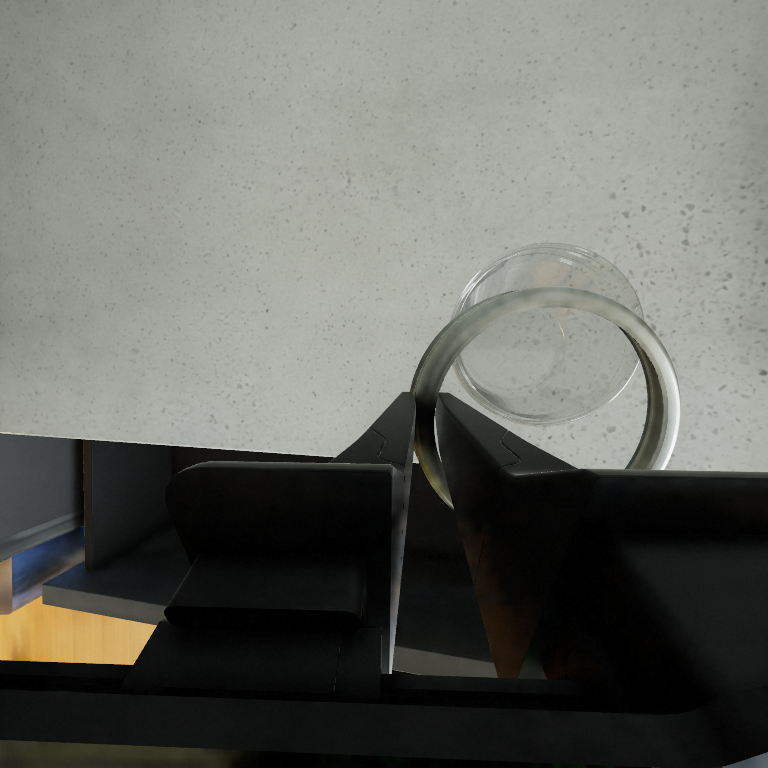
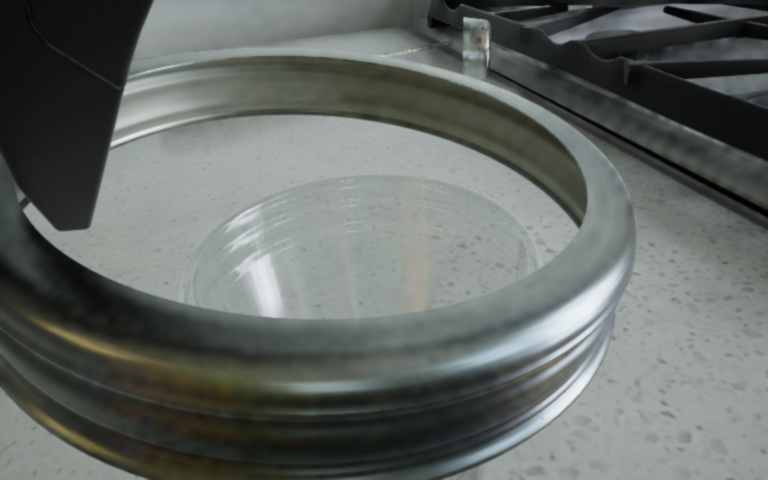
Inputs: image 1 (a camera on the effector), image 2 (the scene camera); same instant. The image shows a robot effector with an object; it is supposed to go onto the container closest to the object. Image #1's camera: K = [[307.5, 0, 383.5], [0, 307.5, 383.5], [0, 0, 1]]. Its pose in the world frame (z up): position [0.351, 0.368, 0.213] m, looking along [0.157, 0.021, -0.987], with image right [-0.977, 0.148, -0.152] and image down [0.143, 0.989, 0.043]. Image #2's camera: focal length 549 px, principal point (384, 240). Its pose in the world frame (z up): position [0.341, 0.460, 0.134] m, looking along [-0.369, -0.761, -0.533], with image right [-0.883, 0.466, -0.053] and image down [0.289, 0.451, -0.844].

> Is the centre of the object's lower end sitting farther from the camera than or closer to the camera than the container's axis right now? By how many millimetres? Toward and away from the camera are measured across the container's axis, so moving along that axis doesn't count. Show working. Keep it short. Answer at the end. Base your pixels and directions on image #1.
Image #1: leading end at (527, 412), container at (544, 335)
Image #2: leading end at (317, 226), container at (360, 247)
Let g be the gap along the axis, d the offset away from image #1's camera, and s the offset downward in image #1
s ≈ 31.5 mm
In image #1 it looks -13.1 mm out along the axis: 0.33 g + 0.9 d - 0.28 s = -13.1
In image #2 it looks 3.9 mm out along the axis: 0.84 g + 0.13 d - 0.53 s = 3.9
Solving: g = 26.8 mm, d = -14.6 mm
=> 14.6 mm closer
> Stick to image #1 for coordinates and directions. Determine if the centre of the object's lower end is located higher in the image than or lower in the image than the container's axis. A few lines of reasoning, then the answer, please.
Leading end at (527, 412), container at (544, 335)
Gap along the axis ≈ 26.7 mm
Pushed straight on, it lands at (509, 404)
Its miss has a component of 69.3 px down in the image
Scale that way ≈ 2.2 px/mm
Offset = 69.3 / 2.2 = 31.5 mm
=> lower
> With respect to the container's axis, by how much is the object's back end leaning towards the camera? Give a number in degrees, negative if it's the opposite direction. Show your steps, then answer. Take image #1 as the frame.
Leading end at (527, 412)
10 mm back along its center line: (540, 418)
If it were straight, that would be at (536, 416)
The difference has a component of 3.9 px farther from the camera
At about 3.1 px/mm, that's 3.9 / 3.1 = 1.3 mm
Its back end leans asin(1.3 / 10) = 7° that way, so its leading end points closer to the camera
=> -7
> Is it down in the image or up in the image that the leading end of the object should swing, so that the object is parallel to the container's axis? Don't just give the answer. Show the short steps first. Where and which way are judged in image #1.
Leading end at (527, 412)
10 mm back along its center line: (540, 418)
If it were straight, that would be at (536, 416)
The difference has a component of 2.8 px down in the image
At about 2.9 px/mm, that's 2.8 / 2.9 = 1.0 mm
Its back end leans asin(1.0 / 10) = 6° that way, so its leading end points up in the image
=> down
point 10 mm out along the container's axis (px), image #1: (553, 332)
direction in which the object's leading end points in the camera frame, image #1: [0.03, -0.14, 0.99]
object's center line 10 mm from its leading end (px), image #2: (319, 170)
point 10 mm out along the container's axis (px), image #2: (356, 210)
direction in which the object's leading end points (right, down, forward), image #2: [-0.10, 0.81, 0.57]
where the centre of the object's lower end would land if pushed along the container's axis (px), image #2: (334, 352)
